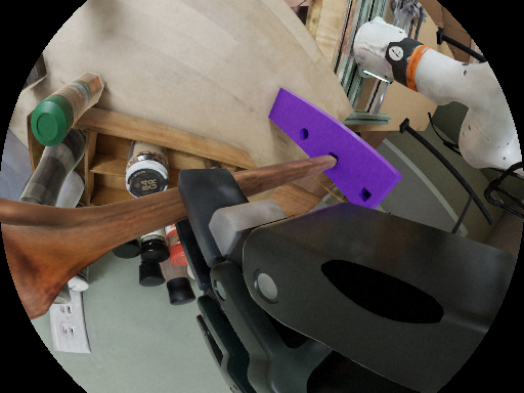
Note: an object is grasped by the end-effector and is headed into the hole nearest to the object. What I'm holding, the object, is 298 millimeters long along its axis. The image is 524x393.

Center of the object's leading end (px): x=330, y=161
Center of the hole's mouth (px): x=331, y=159
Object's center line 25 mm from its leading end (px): x=323, y=162
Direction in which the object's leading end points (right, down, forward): [0.64, -0.24, 0.73]
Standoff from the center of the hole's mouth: 2.0 mm
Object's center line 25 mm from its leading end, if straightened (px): x=317, y=160
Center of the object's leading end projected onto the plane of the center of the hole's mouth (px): x=331, y=161

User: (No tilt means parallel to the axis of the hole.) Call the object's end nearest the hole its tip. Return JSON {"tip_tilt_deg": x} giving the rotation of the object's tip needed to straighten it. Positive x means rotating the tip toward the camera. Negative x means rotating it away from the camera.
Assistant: {"tip_tilt_deg": 17.4}

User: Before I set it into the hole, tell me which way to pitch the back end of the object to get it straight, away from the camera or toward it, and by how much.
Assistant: Away from the camera by 17.4°

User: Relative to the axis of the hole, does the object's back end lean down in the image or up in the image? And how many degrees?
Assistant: 5.4° down
